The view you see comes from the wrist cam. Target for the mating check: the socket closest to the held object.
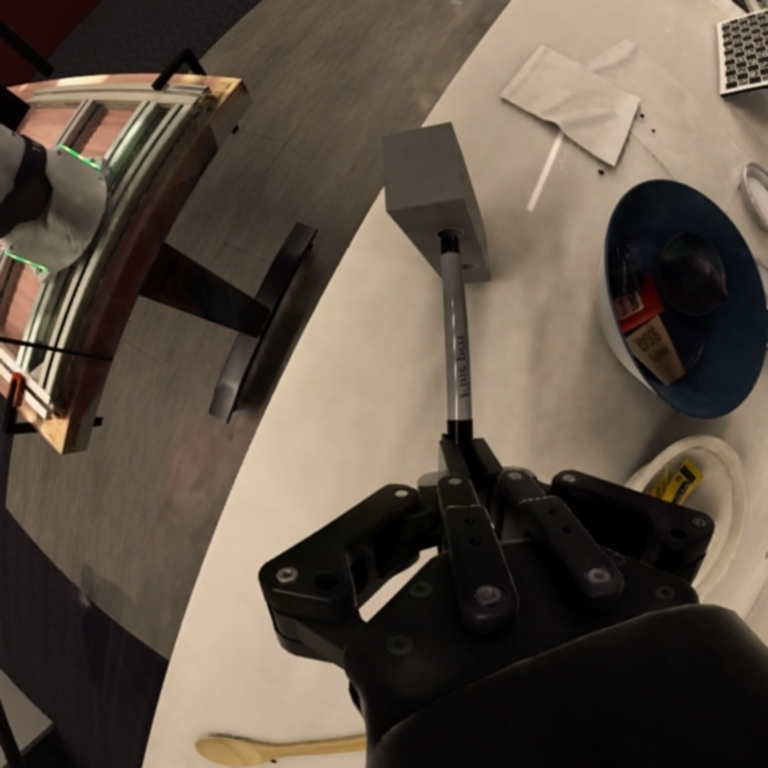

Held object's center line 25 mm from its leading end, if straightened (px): (454, 287)
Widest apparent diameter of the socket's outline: 26 px
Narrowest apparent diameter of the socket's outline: 10 px
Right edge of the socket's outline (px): (462, 232)
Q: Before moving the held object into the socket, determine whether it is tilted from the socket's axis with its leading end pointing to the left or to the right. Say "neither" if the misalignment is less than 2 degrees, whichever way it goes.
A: neither
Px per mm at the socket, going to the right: 2.0
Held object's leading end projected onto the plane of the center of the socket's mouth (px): (448, 232)
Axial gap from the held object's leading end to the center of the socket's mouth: 3.2 mm
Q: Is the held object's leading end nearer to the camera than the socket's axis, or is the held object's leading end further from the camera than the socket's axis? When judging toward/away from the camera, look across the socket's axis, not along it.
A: Nearer
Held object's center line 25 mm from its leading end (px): (453, 286)
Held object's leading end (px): (449, 238)
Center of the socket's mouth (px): (449, 233)
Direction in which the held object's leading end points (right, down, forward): [-0.03, -1.00, 0.03]
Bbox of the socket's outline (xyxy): [436, 228, 462, 238]
